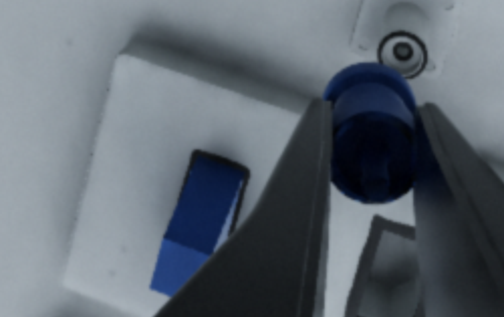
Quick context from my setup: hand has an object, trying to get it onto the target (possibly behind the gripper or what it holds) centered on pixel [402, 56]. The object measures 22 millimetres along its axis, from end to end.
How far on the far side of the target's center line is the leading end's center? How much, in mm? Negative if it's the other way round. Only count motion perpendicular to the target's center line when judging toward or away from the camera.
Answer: 3

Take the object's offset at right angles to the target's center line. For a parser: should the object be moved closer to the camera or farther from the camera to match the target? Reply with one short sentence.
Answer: It should be moved closer to the camera.

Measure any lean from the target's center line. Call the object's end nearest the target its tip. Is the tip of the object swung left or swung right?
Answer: It's swung left.

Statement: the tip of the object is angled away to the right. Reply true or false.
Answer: false

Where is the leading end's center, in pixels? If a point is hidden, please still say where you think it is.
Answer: (368, 106)

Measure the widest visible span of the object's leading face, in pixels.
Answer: 95

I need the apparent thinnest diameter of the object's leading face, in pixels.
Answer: 90

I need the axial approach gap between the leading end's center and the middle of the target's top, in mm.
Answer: 14

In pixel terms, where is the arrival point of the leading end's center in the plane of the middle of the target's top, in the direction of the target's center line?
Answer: (375, 66)
